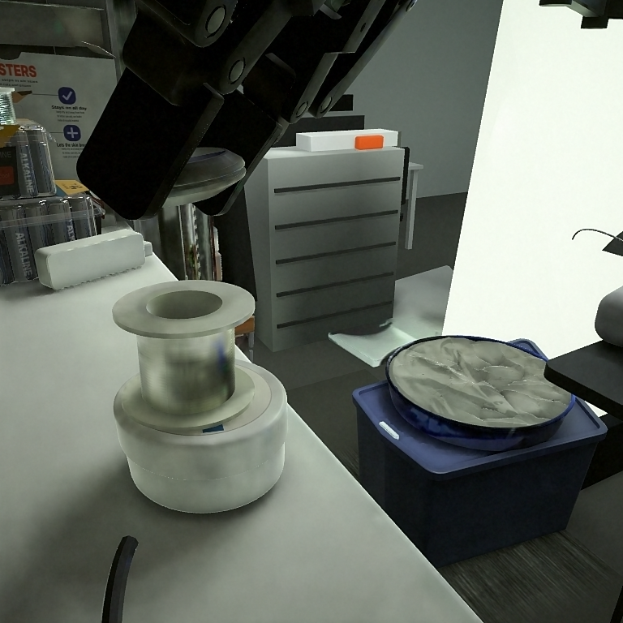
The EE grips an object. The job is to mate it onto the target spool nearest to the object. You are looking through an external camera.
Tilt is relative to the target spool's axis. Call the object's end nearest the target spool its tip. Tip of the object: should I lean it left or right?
Left.

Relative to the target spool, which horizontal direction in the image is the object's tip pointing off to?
Right
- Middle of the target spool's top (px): [184, 303]
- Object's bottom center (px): [173, 196]
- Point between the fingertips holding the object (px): [152, 204]
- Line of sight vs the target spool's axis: 68°
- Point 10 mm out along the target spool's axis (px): [181, 273]
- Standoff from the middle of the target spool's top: 3.4 cm
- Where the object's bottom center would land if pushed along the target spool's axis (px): [183, 303]
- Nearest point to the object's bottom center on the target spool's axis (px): [174, 196]
